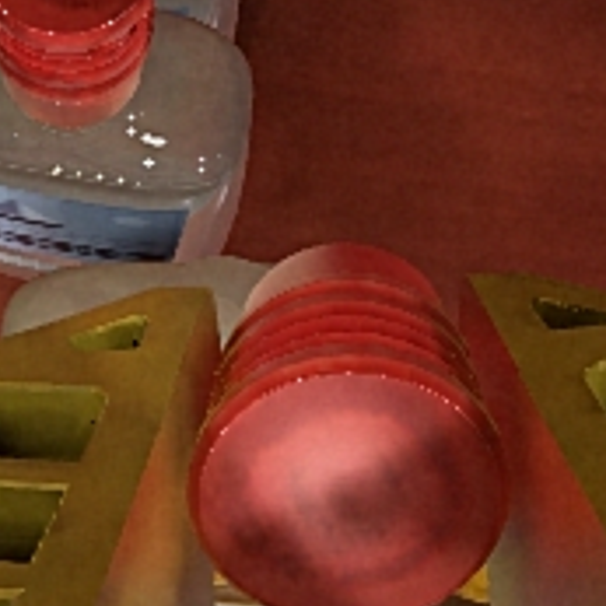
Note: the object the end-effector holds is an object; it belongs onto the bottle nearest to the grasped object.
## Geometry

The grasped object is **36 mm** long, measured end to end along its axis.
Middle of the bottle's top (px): (224, 336)
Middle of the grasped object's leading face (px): (343, 339)
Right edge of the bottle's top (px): (308, 339)
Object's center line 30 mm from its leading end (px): (348, 466)
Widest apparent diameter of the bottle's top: 170 px
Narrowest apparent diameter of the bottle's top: 161 px
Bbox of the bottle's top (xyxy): [139, 255, 308, 419]
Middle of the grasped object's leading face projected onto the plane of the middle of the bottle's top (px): (319, 351)
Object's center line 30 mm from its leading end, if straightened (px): (428, 296)

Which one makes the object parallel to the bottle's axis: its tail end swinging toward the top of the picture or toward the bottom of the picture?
Up

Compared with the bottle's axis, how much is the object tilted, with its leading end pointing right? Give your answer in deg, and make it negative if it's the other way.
10

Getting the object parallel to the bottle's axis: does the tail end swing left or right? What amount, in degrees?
Right, 10°

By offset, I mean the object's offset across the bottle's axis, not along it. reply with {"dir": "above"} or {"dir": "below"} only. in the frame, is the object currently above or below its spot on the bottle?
{"dir": "below"}

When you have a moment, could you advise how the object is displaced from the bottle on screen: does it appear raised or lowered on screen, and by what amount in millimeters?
Lowered, 1.3 mm
